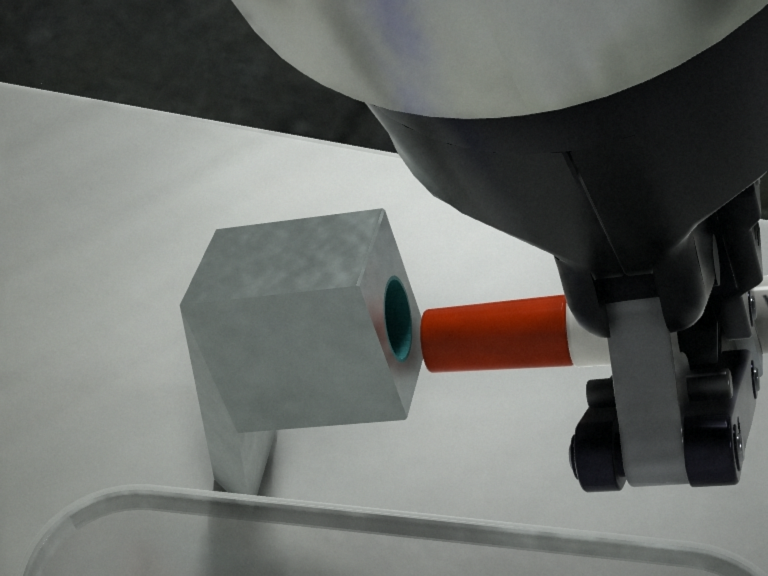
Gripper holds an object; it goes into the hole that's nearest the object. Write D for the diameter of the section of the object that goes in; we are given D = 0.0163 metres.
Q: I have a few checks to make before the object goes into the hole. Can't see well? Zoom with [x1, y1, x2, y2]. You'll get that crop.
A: [360, 230, 630, 500]
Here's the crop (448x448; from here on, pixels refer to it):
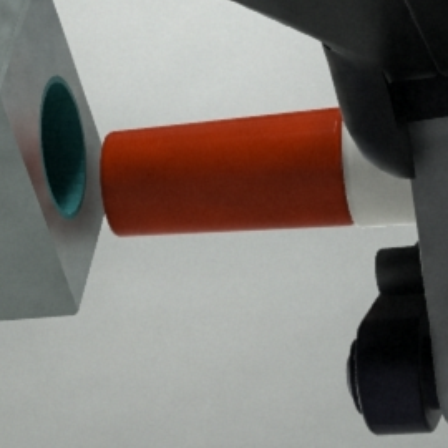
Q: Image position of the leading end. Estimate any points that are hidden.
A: [111, 184]
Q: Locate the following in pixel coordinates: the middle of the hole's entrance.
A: [63, 147]
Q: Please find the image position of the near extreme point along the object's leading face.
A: [98, 186]
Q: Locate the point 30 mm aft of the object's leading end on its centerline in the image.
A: [316, 168]
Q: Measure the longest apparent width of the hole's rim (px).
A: 132 px
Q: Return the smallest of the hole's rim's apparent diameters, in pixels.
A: 42 px
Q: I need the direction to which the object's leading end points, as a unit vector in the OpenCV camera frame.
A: [-0.96, 0.09, 0.27]
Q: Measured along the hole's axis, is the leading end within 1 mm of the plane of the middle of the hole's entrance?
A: No
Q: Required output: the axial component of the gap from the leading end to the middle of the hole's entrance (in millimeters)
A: 3.5 mm
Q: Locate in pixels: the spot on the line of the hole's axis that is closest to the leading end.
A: [86, 145]
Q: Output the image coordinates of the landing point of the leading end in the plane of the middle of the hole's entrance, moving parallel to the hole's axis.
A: [89, 186]
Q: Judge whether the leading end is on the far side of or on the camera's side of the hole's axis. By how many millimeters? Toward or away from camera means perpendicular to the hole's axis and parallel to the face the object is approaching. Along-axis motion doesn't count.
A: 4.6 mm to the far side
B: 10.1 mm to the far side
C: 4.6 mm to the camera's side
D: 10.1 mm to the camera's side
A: B
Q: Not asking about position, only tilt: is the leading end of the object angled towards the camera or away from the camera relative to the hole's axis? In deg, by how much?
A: Towards, 3 degrees
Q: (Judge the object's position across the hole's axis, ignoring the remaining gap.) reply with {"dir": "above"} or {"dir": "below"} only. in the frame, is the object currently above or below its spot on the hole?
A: {"dir": "below"}
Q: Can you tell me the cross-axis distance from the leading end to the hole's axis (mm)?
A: 11.7 mm
